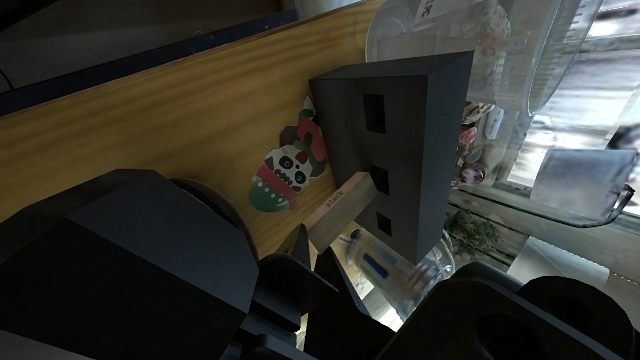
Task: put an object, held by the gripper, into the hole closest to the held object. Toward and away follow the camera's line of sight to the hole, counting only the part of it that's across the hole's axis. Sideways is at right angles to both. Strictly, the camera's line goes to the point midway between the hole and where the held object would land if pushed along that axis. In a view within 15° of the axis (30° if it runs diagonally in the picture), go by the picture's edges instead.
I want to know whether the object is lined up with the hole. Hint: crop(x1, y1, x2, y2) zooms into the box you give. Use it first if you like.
crop(280, 140, 400, 260)
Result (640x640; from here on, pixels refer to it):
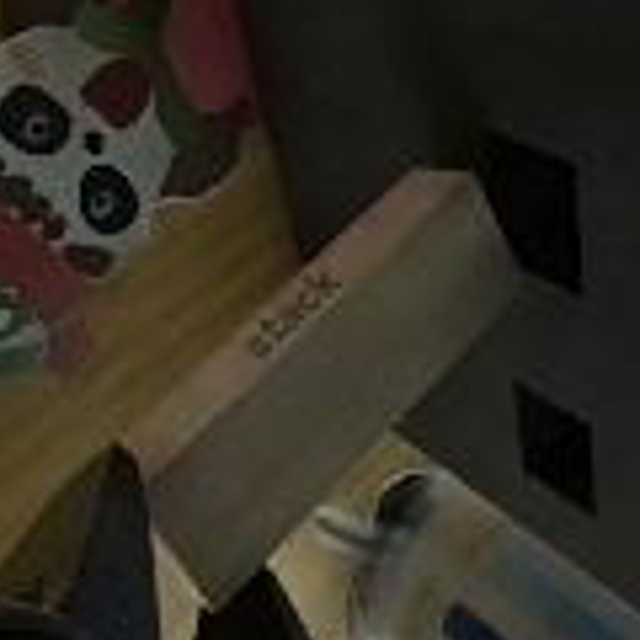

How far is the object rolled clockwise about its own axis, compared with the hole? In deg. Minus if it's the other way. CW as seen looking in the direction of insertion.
-17

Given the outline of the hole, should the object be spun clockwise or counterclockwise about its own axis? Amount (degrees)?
17° clockwise

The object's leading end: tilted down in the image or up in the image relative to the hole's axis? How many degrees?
7° up

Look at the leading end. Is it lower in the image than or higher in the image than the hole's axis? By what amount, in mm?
4.7 mm higher

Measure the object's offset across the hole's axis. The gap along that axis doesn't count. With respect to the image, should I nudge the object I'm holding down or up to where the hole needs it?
down

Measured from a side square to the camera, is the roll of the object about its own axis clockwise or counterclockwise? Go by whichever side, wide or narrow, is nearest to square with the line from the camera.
clockwise

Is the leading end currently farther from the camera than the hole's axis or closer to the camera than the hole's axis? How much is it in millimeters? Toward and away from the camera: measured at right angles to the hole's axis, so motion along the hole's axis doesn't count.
6.8 mm farther

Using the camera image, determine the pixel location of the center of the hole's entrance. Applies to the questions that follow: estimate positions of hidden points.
(533, 213)

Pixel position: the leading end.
(469, 225)

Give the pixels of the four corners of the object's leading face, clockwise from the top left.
(412, 167), (474, 170), (527, 285), (465, 275)

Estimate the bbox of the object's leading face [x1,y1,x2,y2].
[412, 167, 527, 285]

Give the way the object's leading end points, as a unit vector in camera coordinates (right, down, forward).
[0.70, -0.59, 0.40]

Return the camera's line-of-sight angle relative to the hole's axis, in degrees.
55

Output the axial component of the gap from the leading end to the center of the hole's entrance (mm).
6.9

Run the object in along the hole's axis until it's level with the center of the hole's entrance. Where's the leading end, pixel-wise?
(497, 205)
